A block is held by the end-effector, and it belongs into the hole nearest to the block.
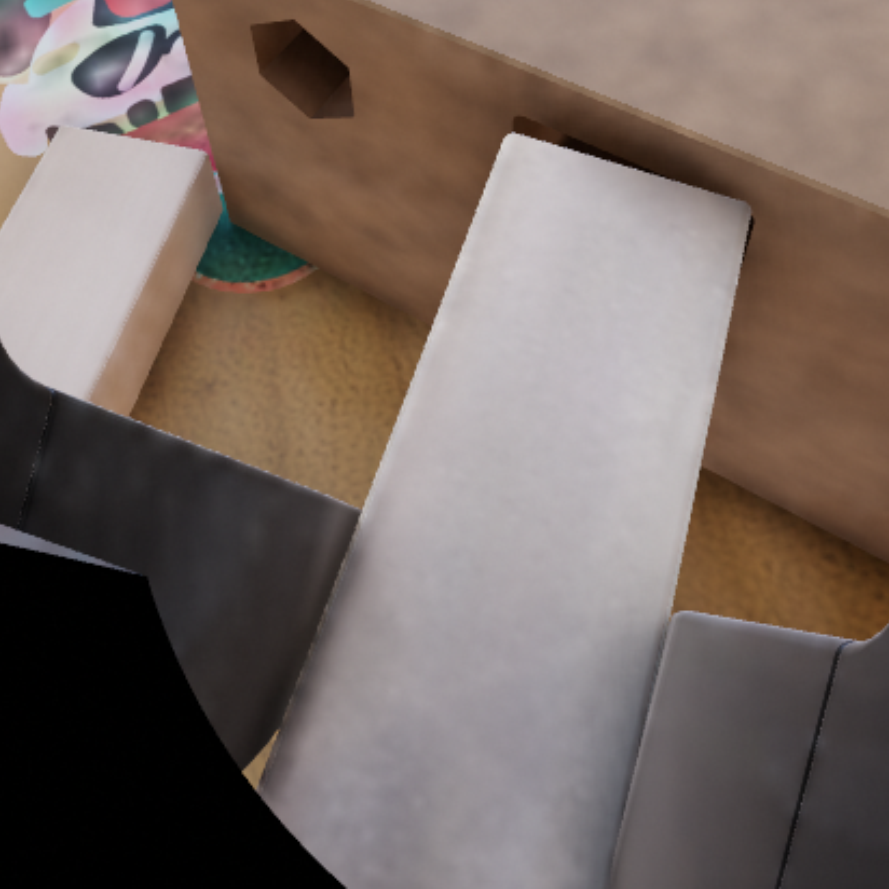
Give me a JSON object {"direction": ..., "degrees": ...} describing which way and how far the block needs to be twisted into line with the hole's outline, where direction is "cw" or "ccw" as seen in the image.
{"direction": "ccw", "degrees": 8}
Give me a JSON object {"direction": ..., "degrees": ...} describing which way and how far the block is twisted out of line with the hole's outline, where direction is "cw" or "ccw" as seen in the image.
{"direction": "cw", "degrees": 8}
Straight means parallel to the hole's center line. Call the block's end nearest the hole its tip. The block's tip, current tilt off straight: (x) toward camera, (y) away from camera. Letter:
y
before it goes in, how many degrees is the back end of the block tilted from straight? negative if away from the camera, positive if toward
+8°
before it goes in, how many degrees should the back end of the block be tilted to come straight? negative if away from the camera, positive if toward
-8°
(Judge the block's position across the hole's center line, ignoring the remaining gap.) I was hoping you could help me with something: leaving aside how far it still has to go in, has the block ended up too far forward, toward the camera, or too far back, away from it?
forward
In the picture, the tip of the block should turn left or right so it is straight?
right
